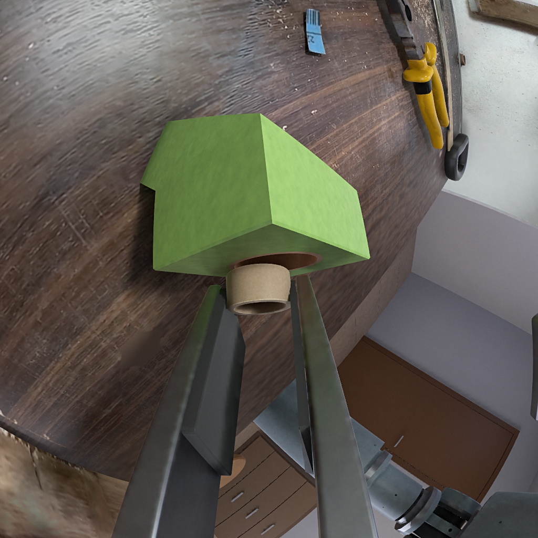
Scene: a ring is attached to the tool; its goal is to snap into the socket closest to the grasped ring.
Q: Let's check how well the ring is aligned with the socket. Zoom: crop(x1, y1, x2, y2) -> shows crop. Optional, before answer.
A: crop(170, 170, 400, 400)
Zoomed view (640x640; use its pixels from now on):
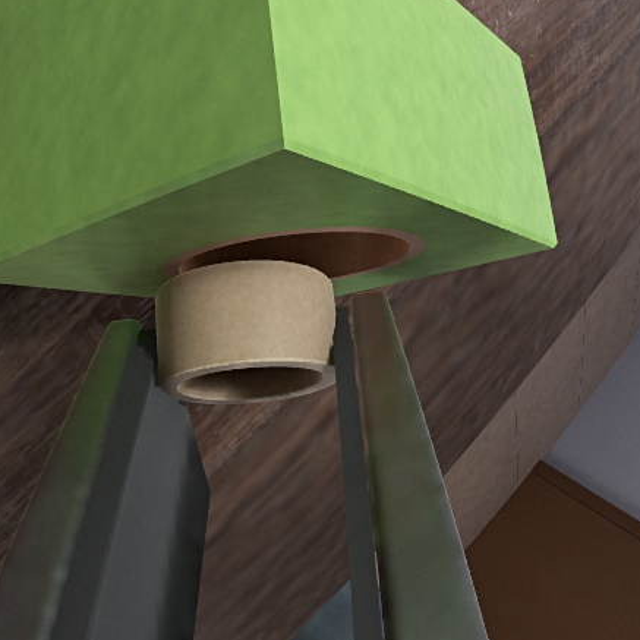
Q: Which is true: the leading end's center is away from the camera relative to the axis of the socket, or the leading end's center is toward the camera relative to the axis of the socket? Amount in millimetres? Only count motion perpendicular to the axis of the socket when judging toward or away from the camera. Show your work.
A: Leading end at [243, 293], socket at [294, 262]
Gap along the axis ≈ 2.2 mm
Pushed straight in, it lands at [242, 274]
Its miss has a component of 6.9 px away from the camera
Scale that way ≈ 1.76 px/mm
Offset = 6.9 / 1.76 = 3.9 mm
Answer: 3.9 mm away
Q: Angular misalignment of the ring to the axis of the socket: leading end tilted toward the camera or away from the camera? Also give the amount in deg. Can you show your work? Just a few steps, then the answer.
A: If it were straight, the ring would be seen about 80° from end-on
It's seen about 70° from end-on
Its back end leans 80 - 70 = 10° toward the camera, so its leading end points away from the camera
Answer: 10 degrees away
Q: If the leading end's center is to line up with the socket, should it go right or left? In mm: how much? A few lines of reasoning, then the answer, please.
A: Leading end at [243, 293], socket at [294, 262]
Gap along the axis ≈ 2.2 mm
Pushed straight in, it lands at [242, 274]
Its miss has a component of 53.3 px left
Scale that way ≈ 8.77 px/mm
Offset = 53.3 / 8.77 = 6.1 mm
Answer: 6.1 mm right
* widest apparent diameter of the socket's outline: 232 px
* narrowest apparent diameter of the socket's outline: 48 px
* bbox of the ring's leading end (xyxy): [155, 259, 331, 320]
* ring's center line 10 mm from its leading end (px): [250, 376]
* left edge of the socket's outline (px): [179, 273]
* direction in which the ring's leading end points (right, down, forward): [-0.09, -0.93, 0.35]
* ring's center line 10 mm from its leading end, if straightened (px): [251, 378]
